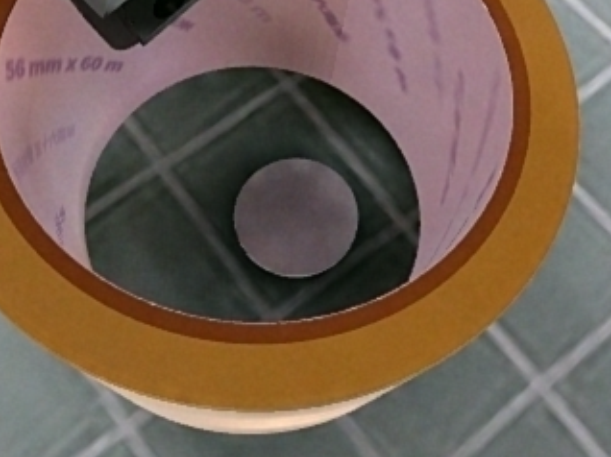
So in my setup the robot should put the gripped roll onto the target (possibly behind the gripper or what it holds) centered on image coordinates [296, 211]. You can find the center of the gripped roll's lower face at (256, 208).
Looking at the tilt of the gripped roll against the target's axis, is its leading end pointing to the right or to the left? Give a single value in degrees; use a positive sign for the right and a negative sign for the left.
-5
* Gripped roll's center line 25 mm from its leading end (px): (258, 158)
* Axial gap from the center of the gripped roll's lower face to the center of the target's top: 4.8 mm
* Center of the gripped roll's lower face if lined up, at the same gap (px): (296, 204)
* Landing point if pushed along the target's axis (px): (257, 216)
